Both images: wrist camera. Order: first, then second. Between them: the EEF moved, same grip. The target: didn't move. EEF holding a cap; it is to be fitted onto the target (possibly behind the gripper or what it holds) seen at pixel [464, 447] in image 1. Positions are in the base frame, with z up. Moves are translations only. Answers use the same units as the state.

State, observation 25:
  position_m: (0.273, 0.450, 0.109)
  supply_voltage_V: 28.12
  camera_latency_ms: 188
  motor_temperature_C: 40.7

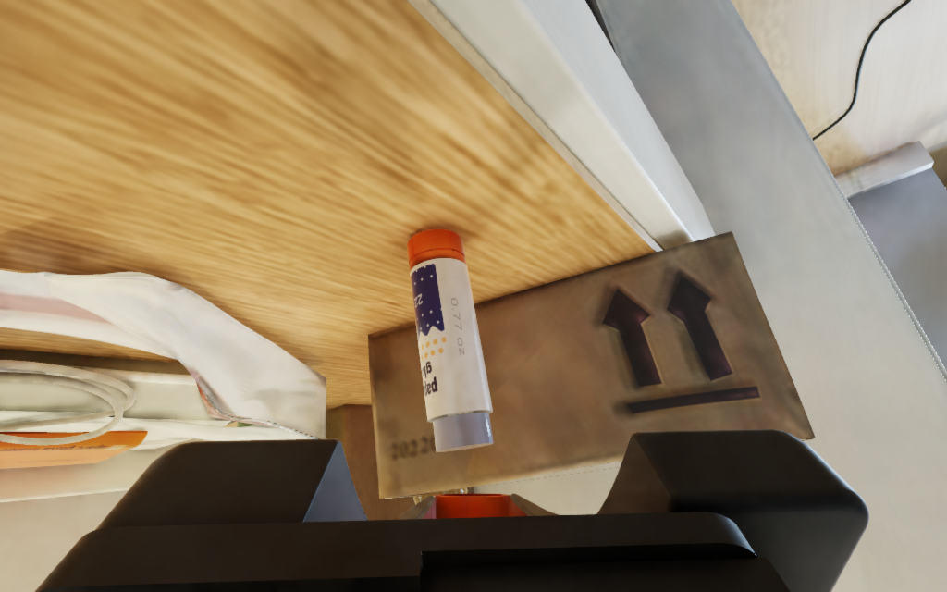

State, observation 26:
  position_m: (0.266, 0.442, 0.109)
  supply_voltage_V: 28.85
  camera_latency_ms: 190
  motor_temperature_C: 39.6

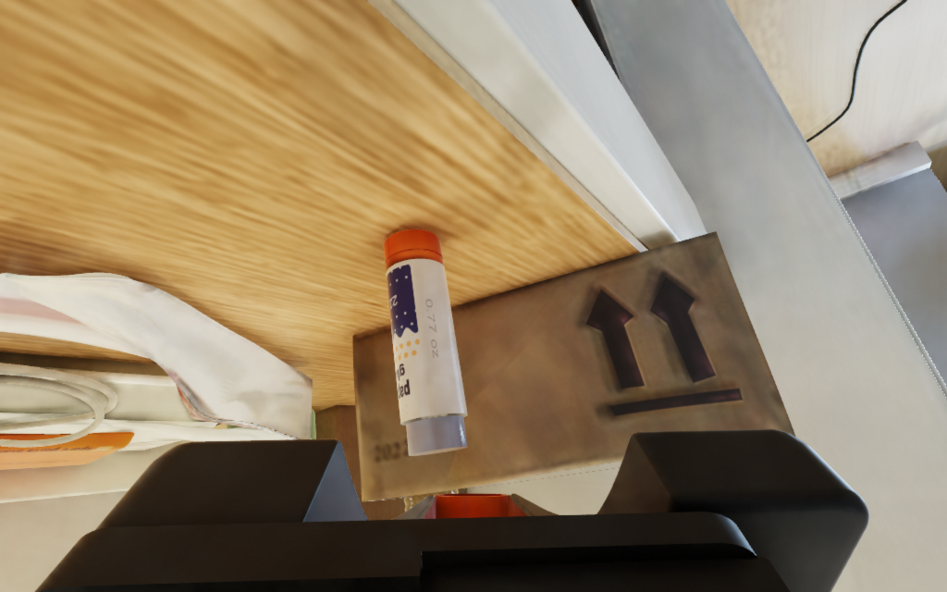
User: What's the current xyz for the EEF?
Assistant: (0.266, 0.442, 0.109)

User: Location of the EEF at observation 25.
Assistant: (0.273, 0.450, 0.109)
